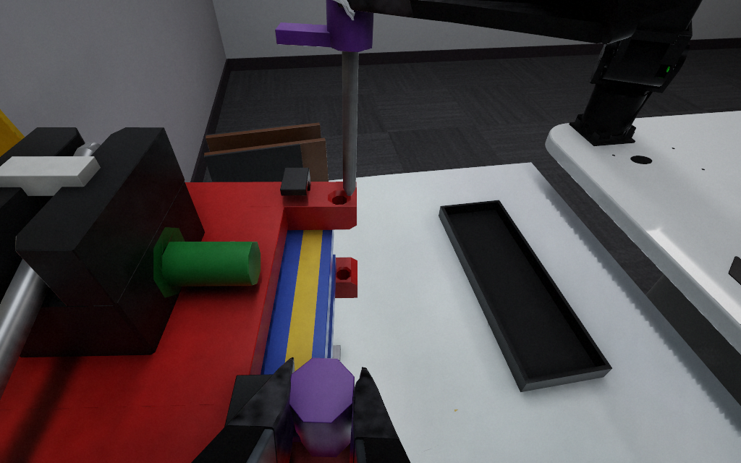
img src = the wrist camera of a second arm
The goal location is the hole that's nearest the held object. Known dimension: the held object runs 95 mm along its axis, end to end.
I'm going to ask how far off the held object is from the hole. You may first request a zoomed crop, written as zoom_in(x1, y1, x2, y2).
zoom_in(290, 130, 390, 230)
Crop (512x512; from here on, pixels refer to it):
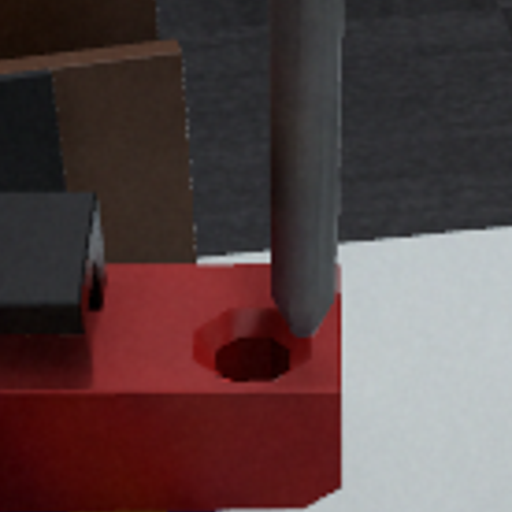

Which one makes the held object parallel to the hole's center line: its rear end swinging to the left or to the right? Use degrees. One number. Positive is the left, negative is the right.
+2

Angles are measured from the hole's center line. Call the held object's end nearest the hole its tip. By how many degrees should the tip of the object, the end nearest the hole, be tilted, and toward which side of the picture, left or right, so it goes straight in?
2° to the right

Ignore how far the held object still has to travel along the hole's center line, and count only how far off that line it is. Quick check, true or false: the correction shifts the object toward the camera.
False

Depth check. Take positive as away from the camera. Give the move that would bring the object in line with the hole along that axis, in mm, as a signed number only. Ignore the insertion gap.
+2
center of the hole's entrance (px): (252, 344)
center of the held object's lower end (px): (303, 332)
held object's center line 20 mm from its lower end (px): (304, 153)
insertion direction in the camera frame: [-0.02, 0.72, 0.69]
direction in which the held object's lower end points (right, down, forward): [-0.04, 0.73, 0.68]
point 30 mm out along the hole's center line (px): (238, 72)
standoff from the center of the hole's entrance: 3 mm
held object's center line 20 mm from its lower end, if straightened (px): (298, 154)
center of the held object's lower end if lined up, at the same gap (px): (250, 319)
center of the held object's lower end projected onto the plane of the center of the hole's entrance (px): (304, 357)
